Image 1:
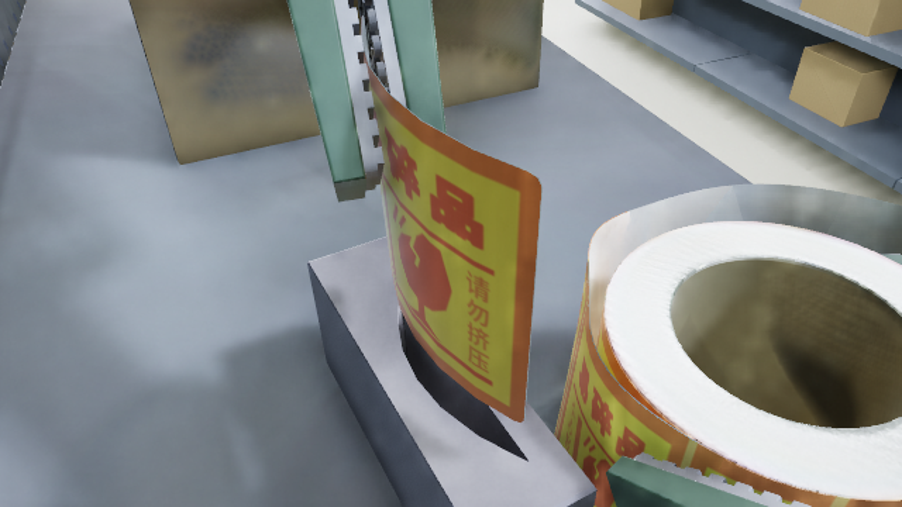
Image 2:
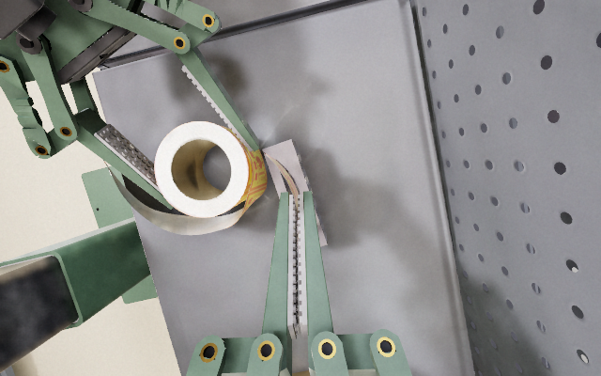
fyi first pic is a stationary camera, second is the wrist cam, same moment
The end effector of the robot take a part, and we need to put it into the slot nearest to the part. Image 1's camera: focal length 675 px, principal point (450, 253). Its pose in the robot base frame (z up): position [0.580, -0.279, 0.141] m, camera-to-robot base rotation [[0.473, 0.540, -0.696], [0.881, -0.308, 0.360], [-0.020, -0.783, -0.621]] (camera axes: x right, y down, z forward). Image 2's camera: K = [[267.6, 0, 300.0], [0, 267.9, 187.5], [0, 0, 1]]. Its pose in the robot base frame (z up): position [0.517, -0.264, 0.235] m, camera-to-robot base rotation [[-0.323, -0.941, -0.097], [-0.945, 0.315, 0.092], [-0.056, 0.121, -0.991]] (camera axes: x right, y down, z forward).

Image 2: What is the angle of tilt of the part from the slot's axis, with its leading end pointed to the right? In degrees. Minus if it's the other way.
-2

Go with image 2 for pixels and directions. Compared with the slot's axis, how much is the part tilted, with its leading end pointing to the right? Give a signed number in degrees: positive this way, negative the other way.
-2

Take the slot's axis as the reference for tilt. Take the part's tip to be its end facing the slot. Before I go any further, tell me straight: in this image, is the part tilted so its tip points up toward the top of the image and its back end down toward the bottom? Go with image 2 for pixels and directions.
No

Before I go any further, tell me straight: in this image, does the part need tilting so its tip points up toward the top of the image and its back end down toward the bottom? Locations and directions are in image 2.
Yes
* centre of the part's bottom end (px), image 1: (432, 330)
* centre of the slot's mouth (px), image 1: (436, 370)
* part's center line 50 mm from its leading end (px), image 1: (414, 98)
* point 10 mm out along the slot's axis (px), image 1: (435, 335)
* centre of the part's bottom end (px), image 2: (292, 192)
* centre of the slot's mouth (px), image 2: (293, 191)
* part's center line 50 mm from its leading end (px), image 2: (286, 197)
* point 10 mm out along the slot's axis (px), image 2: (292, 193)
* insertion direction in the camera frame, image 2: [0.06, -0.12, 0.99]
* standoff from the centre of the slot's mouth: 12 mm
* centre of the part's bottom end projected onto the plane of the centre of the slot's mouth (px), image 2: (293, 190)
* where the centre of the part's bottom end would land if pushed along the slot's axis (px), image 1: (434, 372)
